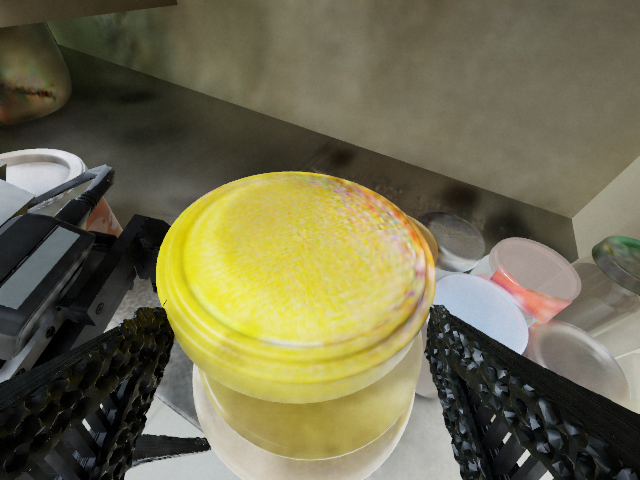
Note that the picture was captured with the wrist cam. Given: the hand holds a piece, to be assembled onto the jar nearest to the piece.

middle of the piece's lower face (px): (301, 267)
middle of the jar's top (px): (310, 313)
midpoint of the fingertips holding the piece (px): (300, 320)
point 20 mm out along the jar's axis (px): (313, 292)
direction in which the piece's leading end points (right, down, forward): [-0.09, 0.71, 0.70]
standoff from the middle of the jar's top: 14 mm
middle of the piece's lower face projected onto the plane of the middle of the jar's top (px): (300, 283)

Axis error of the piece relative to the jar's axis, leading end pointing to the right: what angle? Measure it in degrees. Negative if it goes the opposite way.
-0.6

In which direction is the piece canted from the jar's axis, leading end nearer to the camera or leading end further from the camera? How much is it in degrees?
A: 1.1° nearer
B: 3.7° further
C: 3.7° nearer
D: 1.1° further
C

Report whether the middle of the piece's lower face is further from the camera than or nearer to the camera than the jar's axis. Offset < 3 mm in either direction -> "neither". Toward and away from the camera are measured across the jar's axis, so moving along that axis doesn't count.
further
